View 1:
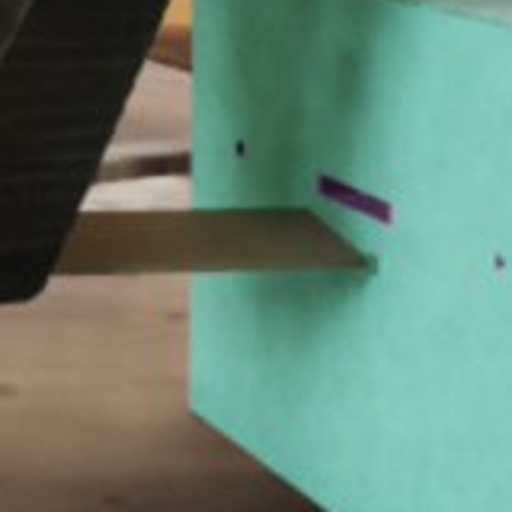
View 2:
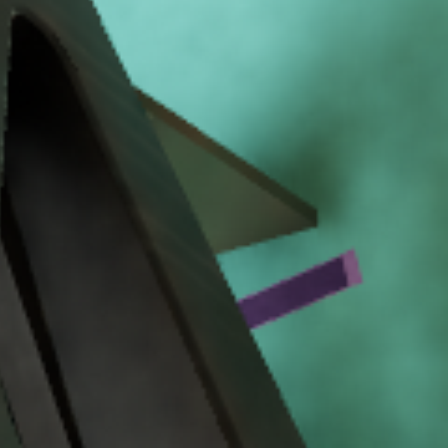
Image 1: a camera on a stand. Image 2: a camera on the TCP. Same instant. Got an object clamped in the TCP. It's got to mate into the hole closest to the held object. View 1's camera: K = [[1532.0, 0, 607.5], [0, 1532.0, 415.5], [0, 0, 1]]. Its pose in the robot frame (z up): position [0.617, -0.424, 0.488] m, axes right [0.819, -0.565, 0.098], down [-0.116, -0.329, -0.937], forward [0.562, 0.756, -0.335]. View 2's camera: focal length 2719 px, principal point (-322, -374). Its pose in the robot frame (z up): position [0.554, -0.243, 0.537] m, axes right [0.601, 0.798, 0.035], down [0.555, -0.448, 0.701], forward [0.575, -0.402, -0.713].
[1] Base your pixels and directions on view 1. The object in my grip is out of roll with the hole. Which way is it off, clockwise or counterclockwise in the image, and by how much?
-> Clockwise, by 10°.

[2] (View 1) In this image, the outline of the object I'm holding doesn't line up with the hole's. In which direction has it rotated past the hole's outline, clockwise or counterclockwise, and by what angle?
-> Clockwise, 10°.

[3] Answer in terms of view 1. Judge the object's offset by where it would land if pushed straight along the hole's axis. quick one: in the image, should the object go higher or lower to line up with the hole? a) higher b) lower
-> a

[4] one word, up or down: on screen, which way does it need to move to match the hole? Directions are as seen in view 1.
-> up

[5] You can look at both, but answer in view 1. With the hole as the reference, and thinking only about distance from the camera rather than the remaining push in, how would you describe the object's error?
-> Further from the camera than the target

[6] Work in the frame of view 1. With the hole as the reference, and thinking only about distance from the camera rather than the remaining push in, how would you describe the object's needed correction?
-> Closer to the camera

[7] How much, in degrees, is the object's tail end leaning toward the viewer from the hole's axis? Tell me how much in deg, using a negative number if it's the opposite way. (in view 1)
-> 1
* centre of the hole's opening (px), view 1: (354, 198)
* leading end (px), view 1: (335, 236)
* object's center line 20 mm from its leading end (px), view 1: (129, 242)
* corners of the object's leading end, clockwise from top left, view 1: (306, 206), (368, 257), (366, 267), (304, 216)
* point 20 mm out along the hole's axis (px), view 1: (147, 210)
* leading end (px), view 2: (224, 244)
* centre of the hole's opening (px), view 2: (245, 315)
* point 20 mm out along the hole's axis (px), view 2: (35, 165)
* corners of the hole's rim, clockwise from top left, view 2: (145, 343), (341, 256), (348, 285), (151, 372)
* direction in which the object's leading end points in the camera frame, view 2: [0.66, 0.49, 0.57]
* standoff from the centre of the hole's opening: 2 mm
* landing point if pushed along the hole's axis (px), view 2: (239, 255)
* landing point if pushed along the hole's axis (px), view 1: (350, 235)

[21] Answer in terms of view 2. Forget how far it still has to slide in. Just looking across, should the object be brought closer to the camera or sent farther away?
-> closer

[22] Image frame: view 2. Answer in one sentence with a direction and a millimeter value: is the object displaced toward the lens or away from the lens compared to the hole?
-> It is displaced 3 mm away from the lens.
